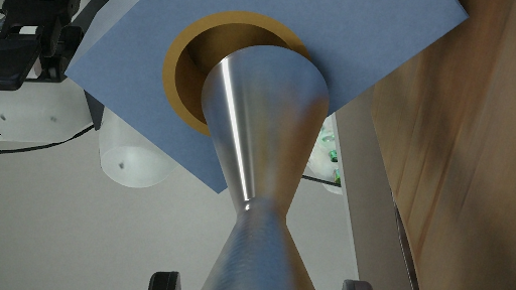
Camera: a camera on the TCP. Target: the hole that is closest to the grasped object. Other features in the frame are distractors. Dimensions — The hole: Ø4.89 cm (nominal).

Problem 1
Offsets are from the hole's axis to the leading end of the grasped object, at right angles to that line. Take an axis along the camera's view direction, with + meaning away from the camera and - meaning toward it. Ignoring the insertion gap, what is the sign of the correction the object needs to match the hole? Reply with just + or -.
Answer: -
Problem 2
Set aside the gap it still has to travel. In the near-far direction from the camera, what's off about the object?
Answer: It's too far from the camera.
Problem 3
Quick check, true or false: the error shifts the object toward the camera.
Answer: False
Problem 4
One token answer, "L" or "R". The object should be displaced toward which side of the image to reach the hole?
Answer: L
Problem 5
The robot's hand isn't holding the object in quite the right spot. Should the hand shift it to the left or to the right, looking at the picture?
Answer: It should shift it to the left.
